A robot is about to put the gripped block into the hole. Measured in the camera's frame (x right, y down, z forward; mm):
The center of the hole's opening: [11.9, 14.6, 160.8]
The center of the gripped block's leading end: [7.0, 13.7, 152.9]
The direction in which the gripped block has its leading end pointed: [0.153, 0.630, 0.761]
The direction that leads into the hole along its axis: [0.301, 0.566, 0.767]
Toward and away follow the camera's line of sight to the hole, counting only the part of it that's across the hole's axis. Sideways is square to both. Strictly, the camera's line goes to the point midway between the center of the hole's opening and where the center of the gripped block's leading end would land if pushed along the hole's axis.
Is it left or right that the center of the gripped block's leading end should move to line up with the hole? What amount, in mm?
3.9 mm right

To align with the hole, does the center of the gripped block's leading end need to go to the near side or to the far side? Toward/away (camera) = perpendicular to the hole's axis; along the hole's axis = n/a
far side

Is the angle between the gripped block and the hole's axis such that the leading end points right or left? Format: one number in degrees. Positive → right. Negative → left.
-9
